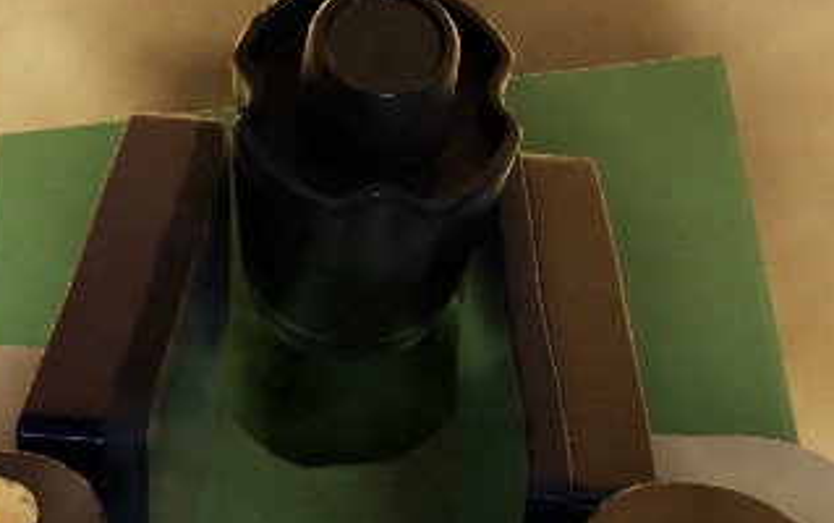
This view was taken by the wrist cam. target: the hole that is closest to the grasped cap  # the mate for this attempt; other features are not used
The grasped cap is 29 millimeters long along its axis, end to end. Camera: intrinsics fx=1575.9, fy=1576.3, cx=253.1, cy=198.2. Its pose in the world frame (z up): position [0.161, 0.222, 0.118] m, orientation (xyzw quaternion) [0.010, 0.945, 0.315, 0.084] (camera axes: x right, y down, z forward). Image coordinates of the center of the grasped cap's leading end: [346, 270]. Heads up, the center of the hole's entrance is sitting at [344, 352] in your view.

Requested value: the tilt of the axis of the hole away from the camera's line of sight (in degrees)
28.1
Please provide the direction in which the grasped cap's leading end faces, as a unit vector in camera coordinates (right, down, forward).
[-0.03, 0.52, 0.85]
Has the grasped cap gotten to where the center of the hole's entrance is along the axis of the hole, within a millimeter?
No
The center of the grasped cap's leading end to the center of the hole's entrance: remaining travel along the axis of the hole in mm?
14 mm
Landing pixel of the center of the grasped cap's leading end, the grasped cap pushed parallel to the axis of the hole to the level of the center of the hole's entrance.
[370, 352]
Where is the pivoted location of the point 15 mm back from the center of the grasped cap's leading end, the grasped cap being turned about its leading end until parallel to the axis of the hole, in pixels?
[313, 159]
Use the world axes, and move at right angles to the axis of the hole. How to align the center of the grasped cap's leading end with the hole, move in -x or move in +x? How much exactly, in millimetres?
2 mm +x
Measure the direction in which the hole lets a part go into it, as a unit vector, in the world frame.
[-0.07, 0.93, -0.36]
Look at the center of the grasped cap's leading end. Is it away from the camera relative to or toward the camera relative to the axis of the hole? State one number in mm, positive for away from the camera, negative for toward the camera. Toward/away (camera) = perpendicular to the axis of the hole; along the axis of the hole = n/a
-1
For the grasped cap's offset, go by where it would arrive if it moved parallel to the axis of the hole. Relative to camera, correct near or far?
Far
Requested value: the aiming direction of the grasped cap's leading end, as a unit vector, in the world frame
[0.15, 0.92, -0.36]
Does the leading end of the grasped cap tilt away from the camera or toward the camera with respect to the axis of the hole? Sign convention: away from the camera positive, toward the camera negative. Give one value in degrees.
+4.5
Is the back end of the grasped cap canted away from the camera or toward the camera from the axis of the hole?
Toward
